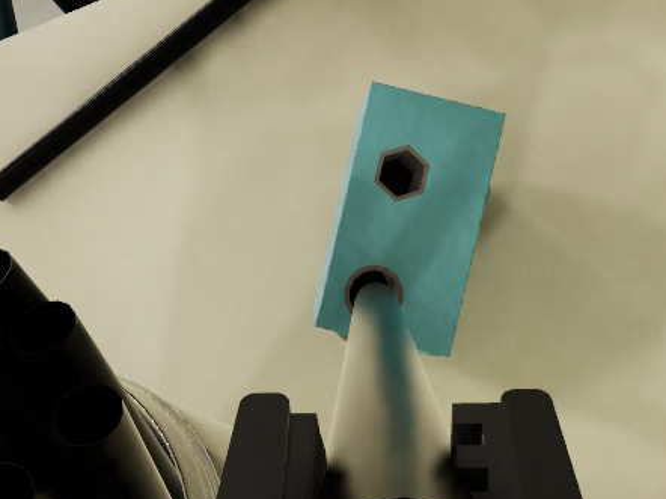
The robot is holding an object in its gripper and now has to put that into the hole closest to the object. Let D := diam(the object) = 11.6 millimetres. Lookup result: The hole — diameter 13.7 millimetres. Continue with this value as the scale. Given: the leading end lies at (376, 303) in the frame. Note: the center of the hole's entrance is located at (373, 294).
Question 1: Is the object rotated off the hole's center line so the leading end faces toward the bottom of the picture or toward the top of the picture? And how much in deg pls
up, 0.9 degrees
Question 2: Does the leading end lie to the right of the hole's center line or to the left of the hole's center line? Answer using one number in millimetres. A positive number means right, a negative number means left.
0.4
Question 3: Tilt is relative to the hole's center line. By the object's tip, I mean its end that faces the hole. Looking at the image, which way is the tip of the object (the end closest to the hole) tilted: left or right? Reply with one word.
right
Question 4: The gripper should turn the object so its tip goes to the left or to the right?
So the tip goes to the left.
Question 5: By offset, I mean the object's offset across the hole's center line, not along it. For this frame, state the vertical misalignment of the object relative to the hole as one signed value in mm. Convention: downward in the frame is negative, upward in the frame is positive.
-2.1 mm
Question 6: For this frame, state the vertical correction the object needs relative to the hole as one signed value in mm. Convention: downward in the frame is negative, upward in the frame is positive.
+2.1 mm
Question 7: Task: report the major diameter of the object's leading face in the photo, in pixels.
43 px
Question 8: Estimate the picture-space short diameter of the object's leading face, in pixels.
41 px
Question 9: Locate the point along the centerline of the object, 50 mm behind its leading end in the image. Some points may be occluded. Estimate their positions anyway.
(377, 322)
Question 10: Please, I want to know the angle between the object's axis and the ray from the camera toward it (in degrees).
4.8 degrees
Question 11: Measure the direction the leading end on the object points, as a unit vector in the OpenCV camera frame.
[0.02, -0.03, 1.00]
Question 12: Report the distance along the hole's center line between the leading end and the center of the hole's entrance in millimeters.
Can't tell exactly when looking along the axis: probably 0 to 22 mm. A look from the side would settle it.
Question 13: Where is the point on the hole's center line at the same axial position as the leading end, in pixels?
(374, 295)
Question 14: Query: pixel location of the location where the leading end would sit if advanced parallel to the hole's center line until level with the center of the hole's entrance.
(375, 302)
